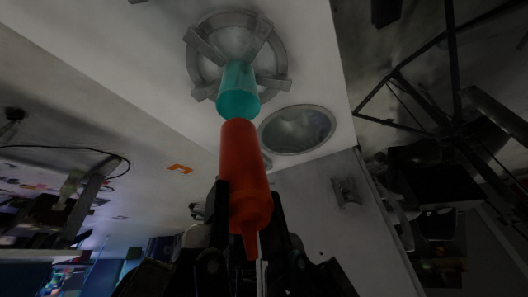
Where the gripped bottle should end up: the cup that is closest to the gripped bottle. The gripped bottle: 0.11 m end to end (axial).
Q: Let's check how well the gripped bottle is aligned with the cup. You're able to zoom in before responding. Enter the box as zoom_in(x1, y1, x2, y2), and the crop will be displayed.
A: zoom_in(110, 10, 360, 260)
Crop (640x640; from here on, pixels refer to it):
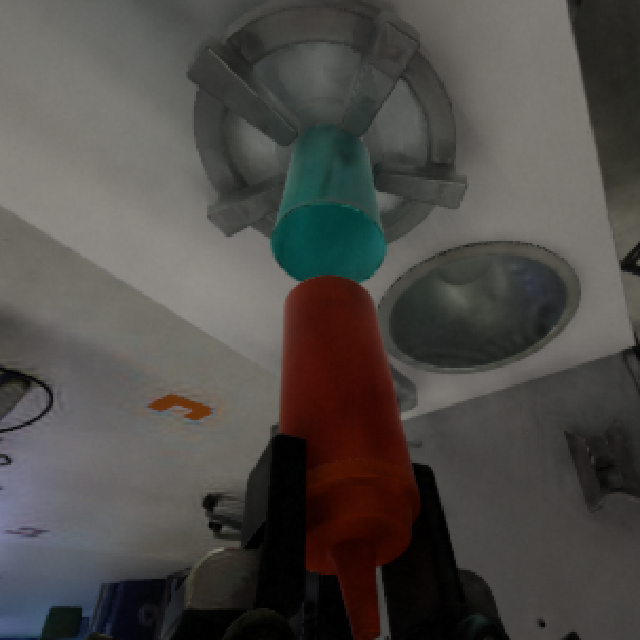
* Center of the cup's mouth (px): (329, 250)
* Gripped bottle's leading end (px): (330, 312)
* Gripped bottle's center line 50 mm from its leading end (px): (330, 413)
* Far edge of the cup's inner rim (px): (329, 287)
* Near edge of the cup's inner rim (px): (330, 204)
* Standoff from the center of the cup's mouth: 34 mm
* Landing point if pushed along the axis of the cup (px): (331, 250)
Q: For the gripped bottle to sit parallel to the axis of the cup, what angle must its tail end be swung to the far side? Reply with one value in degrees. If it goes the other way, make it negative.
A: +13
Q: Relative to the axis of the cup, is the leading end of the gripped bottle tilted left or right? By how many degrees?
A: Left, 1°
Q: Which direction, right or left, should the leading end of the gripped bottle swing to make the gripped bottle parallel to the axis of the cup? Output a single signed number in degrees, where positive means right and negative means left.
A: +1
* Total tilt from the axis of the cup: 13°
